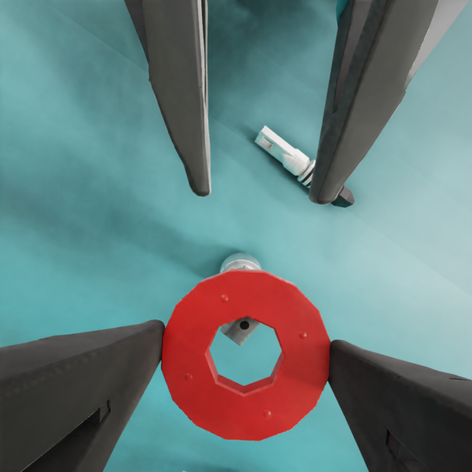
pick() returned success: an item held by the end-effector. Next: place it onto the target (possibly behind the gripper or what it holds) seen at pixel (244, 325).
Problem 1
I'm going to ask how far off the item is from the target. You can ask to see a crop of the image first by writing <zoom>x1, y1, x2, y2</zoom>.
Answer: <zoom>130, 210, 390, 470</zoom>
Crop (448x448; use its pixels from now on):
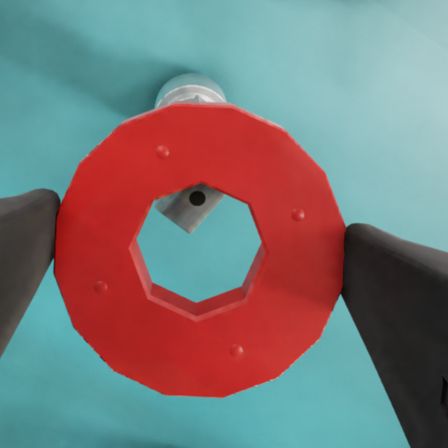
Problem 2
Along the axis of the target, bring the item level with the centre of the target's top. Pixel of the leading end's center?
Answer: [195, 199]
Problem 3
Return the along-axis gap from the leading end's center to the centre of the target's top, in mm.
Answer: 12 mm
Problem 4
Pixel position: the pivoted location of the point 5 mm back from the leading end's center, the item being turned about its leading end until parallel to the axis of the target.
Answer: [199, 257]
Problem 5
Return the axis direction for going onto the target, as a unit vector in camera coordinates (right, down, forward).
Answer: [0.00, -0.17, 0.98]
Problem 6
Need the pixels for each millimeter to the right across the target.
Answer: 5.5
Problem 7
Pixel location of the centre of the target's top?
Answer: [197, 198]
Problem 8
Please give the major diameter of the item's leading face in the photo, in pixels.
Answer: 279 px
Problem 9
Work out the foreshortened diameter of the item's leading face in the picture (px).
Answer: 271 px
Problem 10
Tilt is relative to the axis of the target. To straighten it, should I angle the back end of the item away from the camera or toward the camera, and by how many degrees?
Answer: Away from the camera, 11 degrees
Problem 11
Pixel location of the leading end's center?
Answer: [198, 237]
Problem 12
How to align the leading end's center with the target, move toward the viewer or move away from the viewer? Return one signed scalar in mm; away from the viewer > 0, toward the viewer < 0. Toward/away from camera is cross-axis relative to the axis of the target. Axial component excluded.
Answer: 0
